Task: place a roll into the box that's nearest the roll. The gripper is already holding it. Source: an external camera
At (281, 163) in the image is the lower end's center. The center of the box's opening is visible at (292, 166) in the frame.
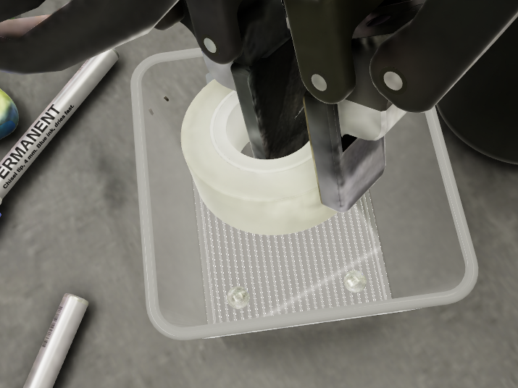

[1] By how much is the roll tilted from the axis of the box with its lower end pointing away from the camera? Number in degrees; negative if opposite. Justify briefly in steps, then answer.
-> Lower end at (281, 163)
10 mm back along its center line: (278, 143)
If it were straight, that would be at (282, 149)
The difference has a component of 6.4 px away from the camera
At about 3.07 px/mm, that's 6.4 / 3.07 = 2.1 mm
Its rear end leans asin(2.1 / 10) = 12° that way, so its lower end points towards the camera
Answer: -12

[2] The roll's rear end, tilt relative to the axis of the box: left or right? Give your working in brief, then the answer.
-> Lower end at (281, 163)
10 mm back along its center line: (278, 143)
If it were straight, that would be at (282, 149)
The difference has a component of 4.4 px left
At about 3.4 px/mm, that's 4.4 / 3.4 = 1.3 mm
Its rear end leans asin(1.3 / 10) = 7° that way, so its lower end points right
Answer: Left

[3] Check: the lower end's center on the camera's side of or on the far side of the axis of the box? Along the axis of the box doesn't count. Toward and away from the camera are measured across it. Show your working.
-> Lower end at (281, 163), box at (292, 166)
Gap along the axis ≈ 8.5 mm
Pushed straight in, it lands at (281, 174)
Its miss has a component of 8.3 px towards the camera
Scale that way ≈ 2.83 px/mm
Offset = 8.3 / 2.83 = 2.9 mm
Answer: Camera's side

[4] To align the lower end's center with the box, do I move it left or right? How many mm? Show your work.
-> Lower end at (281, 163), box at (292, 166)
Gap along the axis ≈ 8.5 mm
Pushed straight in, it lands at (281, 174)
Its miss has a component of 10.0 px left
Scale that way ≈ 3.09 px/mm
Offset = 10.0 / 3.09 = 3.2 mm
Answer: 3.2 mm right
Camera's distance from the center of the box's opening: 19.1 cm
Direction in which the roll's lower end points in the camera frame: [0.16, 0.53, 0.83]
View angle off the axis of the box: 24°
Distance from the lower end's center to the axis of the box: 4.4 mm
